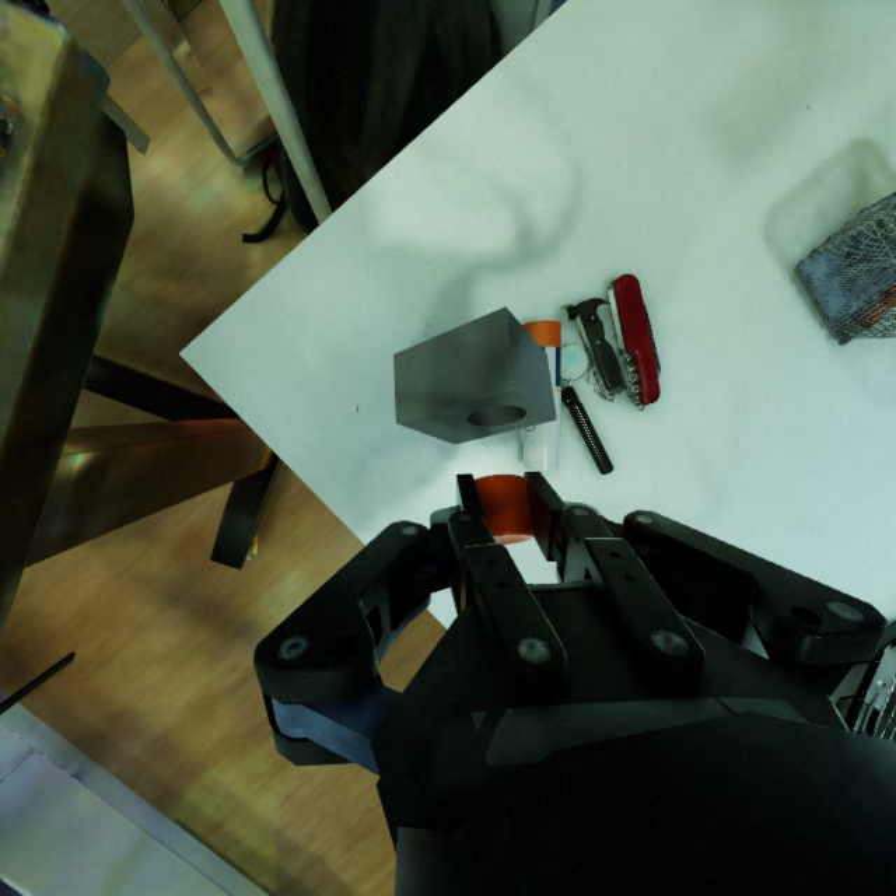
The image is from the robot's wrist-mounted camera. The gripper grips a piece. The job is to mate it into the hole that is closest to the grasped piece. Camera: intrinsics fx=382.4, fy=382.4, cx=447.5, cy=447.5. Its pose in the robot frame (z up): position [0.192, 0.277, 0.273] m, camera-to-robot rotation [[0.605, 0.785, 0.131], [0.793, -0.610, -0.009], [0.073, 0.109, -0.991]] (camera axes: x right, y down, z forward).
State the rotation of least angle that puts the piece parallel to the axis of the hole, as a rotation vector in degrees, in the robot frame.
[4, 7, 1]
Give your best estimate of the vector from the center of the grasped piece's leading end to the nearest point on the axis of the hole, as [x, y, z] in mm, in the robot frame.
[1.8, 2.9, 0.4]
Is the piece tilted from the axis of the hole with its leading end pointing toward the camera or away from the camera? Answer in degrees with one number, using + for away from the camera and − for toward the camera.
8.2
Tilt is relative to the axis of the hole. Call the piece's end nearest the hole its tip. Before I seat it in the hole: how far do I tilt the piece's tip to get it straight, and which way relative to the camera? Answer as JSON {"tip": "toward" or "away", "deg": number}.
{"tip": "toward", "deg": 8.2}
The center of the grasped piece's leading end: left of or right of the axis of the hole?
left
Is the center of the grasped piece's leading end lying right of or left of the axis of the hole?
left
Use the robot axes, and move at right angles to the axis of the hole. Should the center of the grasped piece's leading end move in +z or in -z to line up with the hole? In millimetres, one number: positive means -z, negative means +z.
-0.4
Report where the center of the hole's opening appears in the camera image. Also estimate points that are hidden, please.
(496, 416)
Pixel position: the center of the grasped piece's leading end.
(496, 484)
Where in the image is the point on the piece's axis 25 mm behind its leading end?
(502, 540)
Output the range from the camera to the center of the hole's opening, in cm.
18.3 cm
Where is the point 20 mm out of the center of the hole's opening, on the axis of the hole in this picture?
(501, 457)
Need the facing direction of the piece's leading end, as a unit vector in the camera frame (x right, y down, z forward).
[-0.06, -0.92, 0.40]
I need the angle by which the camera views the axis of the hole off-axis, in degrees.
70.8°
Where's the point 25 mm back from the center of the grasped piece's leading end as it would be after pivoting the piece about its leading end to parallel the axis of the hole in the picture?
(502, 540)
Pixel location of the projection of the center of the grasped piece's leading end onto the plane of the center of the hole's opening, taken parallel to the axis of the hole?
(489, 417)
